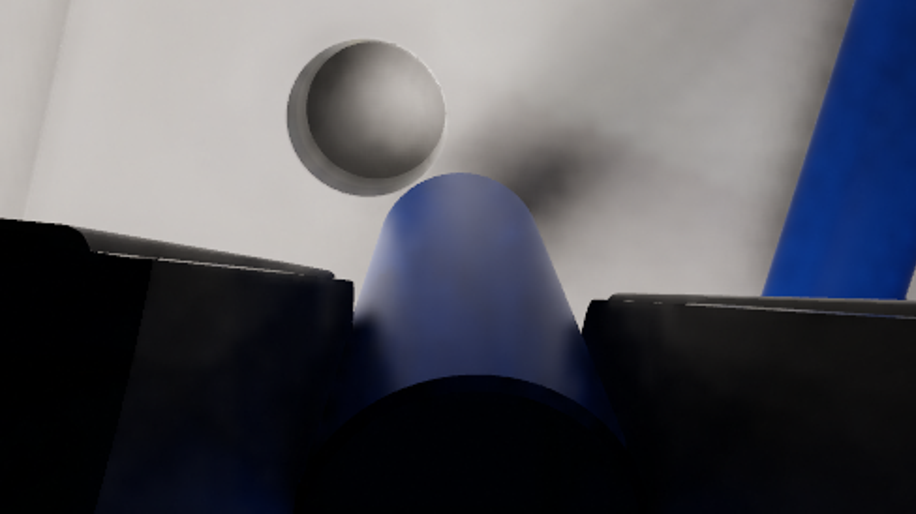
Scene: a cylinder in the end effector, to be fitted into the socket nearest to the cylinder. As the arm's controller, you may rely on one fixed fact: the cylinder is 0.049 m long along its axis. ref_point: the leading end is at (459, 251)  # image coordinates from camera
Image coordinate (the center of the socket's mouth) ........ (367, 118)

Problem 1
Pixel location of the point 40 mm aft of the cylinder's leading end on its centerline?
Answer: (467, 451)
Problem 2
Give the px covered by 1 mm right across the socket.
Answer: 9.4
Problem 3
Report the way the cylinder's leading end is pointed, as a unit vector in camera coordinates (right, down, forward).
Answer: [-0.10, -0.18, 0.98]
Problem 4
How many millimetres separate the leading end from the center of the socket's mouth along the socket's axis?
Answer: Unclear from nearly end-on: probably 4 to 15 mm. A side view would settle it.
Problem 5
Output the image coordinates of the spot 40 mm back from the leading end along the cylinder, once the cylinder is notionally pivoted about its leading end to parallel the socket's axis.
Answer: (473, 423)
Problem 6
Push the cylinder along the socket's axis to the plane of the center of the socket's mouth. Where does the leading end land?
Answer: (457, 228)
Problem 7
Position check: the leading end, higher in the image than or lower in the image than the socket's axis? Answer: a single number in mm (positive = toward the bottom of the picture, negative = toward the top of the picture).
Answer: 12.2
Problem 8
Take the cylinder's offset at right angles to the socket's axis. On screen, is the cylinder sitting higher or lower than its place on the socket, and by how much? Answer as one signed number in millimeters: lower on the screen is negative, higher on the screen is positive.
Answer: -12.2 mm
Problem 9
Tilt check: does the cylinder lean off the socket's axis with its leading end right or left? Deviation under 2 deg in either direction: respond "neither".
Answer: neither
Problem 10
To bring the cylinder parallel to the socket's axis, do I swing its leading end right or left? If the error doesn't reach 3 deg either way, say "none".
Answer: none
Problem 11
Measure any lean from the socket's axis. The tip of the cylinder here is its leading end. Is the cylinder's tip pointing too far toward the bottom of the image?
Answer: No
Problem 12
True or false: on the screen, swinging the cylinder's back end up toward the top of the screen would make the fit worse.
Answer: False
